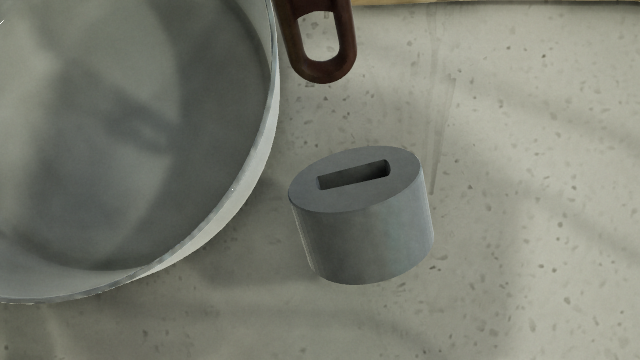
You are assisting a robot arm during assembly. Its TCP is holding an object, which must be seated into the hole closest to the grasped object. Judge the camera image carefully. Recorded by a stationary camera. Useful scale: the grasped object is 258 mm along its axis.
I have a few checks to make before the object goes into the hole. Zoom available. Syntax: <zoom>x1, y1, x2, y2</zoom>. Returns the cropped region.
<zoom>240, 0, 550, 310</zoom>
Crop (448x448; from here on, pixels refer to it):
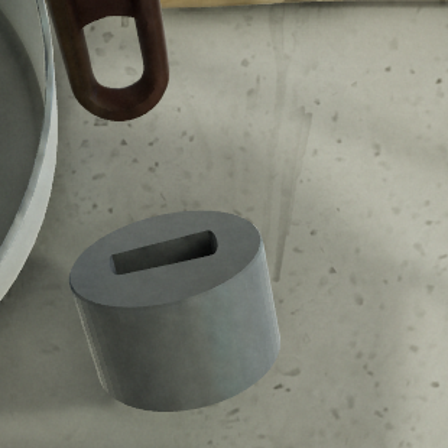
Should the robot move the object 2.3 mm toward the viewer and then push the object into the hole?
Not yet. That move goes the wrong way. Swing the object's rear end 17.8° away from the viewer, pivoting on its leading end. Shift the object 2.3 mm away from the viewer. Then guide it straight in.
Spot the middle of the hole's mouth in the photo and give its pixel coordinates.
(163, 254)
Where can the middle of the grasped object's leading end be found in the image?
(128, 115)
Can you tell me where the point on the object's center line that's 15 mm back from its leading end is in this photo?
(115, 52)
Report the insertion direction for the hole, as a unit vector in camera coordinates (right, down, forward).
[0.24, 0.87, 0.44]
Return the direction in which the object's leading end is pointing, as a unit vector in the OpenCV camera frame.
[0.18, 0.70, 0.69]
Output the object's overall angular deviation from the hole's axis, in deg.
17.9
